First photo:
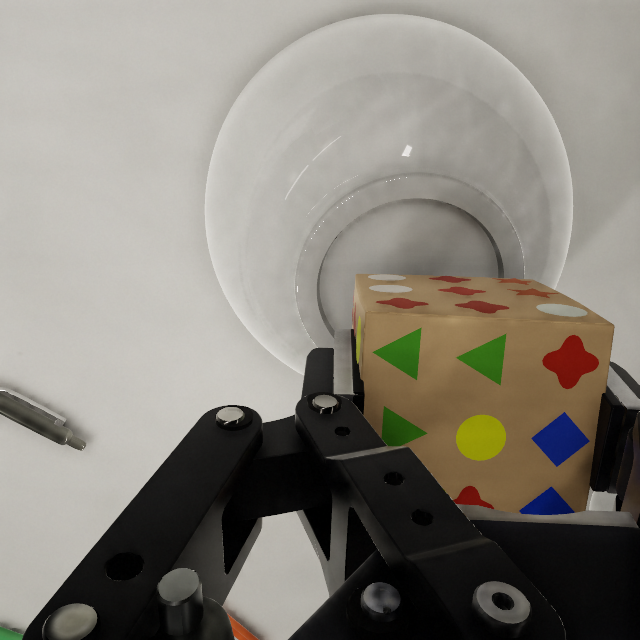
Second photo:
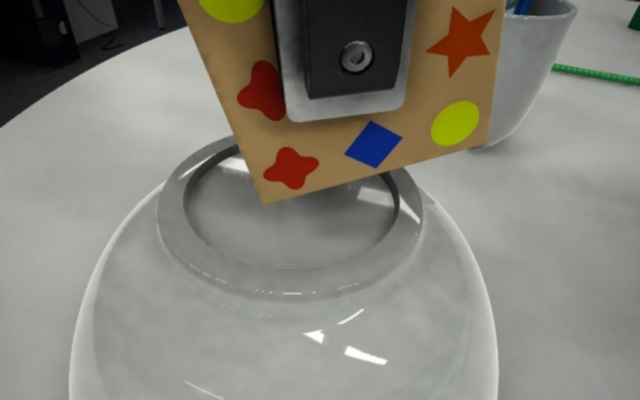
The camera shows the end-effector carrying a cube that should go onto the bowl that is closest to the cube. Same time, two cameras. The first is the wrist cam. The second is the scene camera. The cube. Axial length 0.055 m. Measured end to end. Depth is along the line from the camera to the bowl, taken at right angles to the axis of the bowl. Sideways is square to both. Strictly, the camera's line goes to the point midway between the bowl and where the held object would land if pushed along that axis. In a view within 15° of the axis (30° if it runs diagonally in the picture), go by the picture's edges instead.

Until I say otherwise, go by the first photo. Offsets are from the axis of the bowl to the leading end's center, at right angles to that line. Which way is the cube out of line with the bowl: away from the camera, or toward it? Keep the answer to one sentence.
It is out of line away from the camera.

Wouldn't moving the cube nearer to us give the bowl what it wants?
Yes

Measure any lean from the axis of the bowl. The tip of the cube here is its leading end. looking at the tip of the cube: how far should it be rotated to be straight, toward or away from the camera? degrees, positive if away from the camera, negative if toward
-13.6°
